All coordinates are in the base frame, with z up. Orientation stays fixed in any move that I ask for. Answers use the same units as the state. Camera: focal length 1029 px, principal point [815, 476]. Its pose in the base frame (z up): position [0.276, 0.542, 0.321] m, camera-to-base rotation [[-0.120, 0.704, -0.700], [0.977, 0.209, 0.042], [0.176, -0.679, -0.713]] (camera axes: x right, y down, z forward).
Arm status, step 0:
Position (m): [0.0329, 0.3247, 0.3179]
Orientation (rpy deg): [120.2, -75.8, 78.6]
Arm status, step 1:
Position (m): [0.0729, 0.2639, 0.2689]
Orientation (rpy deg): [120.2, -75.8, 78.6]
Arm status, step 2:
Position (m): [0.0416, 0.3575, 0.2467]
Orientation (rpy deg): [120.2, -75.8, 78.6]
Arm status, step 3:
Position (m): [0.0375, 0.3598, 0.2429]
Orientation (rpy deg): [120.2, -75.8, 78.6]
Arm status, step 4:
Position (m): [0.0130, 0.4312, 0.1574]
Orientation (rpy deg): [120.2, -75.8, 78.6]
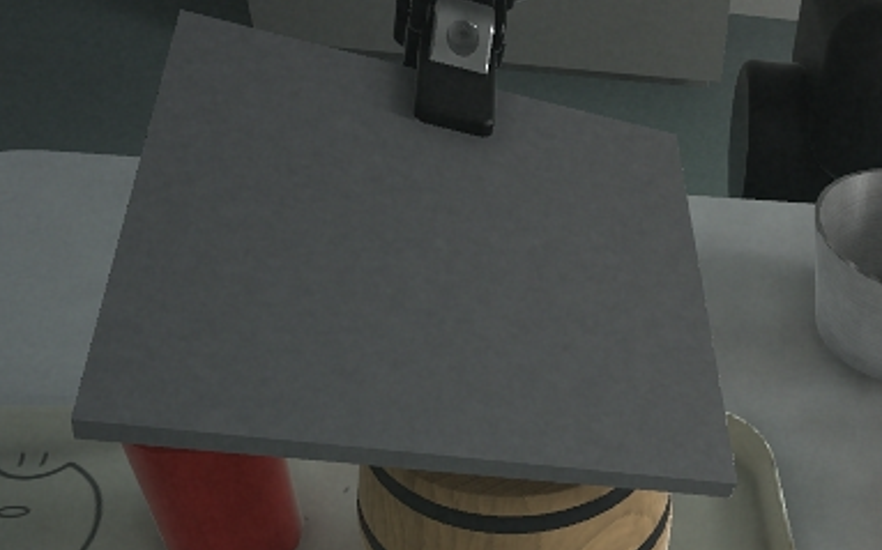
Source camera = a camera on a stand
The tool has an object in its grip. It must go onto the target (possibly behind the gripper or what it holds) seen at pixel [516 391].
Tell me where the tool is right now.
[0.0130, 0.4312, 0.1574]

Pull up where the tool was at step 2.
[0.0416, 0.3575, 0.2467]

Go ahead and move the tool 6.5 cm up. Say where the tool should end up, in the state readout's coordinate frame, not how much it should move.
[0.0130, 0.4312, 0.2224]
